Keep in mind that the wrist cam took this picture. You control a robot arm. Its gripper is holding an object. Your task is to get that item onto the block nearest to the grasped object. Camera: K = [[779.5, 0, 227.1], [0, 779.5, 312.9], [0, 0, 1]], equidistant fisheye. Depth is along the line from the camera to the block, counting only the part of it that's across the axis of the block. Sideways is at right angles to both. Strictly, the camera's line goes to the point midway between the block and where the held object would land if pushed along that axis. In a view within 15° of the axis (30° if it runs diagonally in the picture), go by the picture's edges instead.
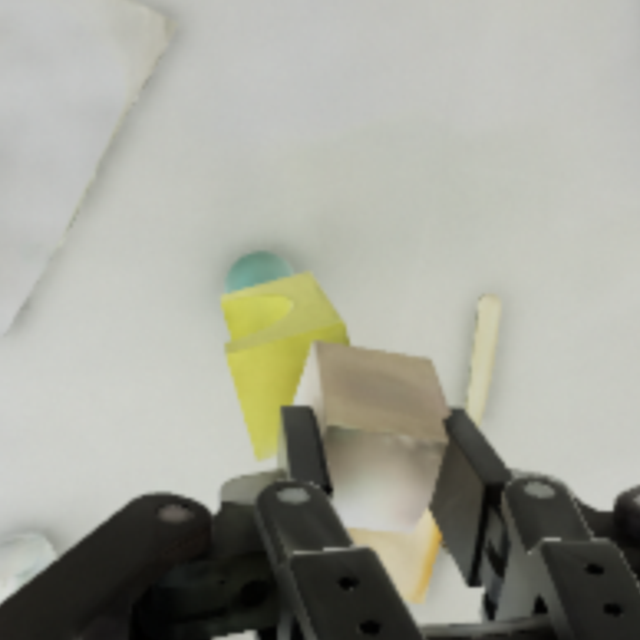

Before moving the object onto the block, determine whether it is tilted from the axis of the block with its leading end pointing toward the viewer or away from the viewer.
toward
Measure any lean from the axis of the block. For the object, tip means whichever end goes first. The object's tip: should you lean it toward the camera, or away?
away
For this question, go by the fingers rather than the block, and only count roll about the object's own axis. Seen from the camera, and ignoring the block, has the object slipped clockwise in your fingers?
Yes
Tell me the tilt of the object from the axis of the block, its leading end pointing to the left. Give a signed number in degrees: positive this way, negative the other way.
-8.8
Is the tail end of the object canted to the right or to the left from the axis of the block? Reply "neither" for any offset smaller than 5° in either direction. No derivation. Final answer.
left
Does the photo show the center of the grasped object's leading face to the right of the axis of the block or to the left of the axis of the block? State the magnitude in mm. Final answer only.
right, 11.9 mm
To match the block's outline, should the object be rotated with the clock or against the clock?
against
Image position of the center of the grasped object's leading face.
(355, 396)
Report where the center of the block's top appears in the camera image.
(300, 394)
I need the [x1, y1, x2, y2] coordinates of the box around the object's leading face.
[282, 338, 432, 447]
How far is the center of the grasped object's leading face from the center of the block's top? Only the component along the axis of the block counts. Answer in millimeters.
8.1 mm
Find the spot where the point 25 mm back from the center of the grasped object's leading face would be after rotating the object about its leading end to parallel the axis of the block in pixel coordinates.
(378, 440)
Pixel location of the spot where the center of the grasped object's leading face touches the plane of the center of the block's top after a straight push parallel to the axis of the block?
(349, 384)
